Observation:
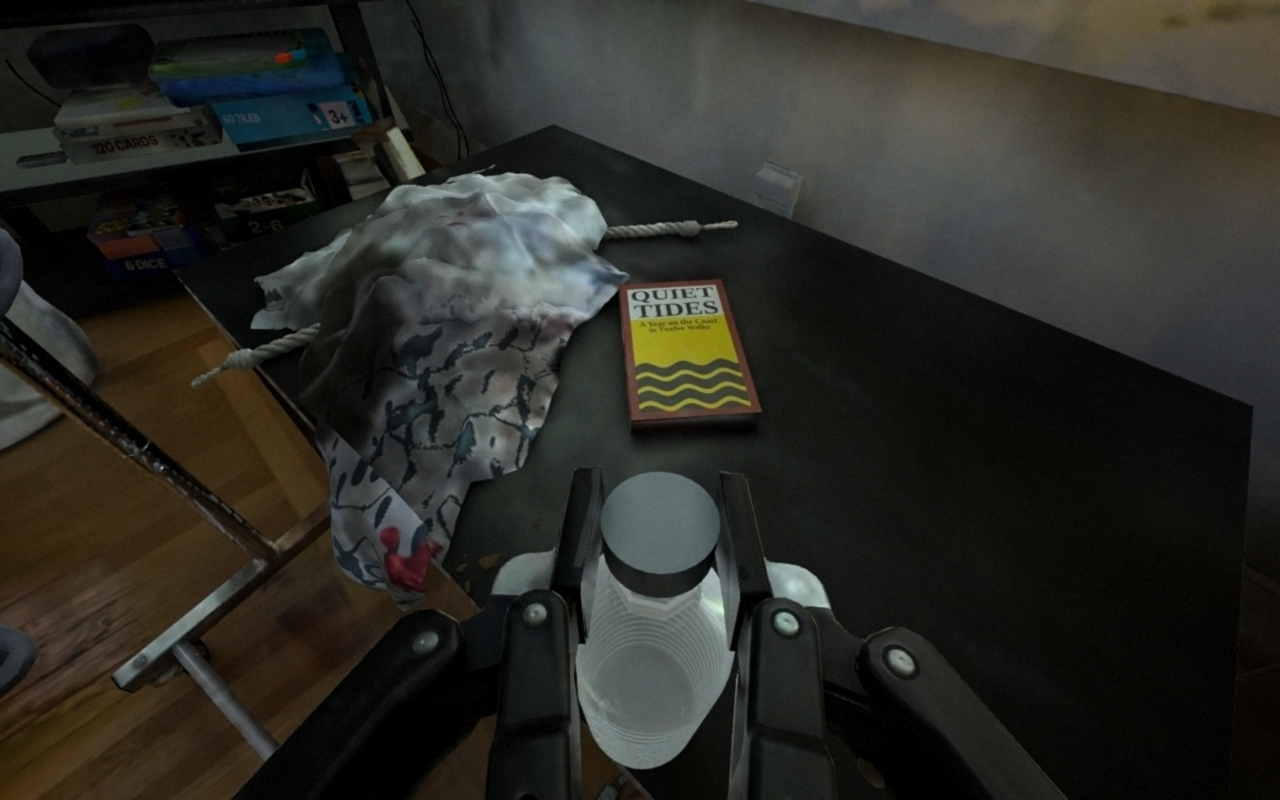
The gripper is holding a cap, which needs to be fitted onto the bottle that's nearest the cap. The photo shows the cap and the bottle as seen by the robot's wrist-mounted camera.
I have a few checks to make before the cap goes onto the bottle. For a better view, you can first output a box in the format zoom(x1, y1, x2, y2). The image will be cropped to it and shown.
zoom(560, 490, 760, 690)
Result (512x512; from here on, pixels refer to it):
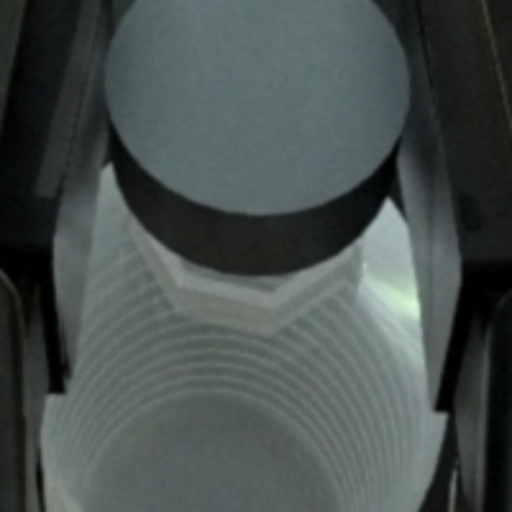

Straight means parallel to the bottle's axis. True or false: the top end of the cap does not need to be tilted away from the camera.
True

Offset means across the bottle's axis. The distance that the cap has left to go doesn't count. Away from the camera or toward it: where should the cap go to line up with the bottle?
Toward it

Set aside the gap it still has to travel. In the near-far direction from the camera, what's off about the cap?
It's too far from the camera.

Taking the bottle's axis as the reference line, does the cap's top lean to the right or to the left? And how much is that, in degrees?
2° left
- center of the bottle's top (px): (249,186)
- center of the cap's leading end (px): (253,138)
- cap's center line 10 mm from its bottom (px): (256,84)
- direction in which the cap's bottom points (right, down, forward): [0.00, 0.73, 0.68]
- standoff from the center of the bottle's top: 3 mm
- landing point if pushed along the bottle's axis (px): (251,152)
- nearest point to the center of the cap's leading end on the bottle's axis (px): (250,173)
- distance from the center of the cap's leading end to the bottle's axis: 4 mm
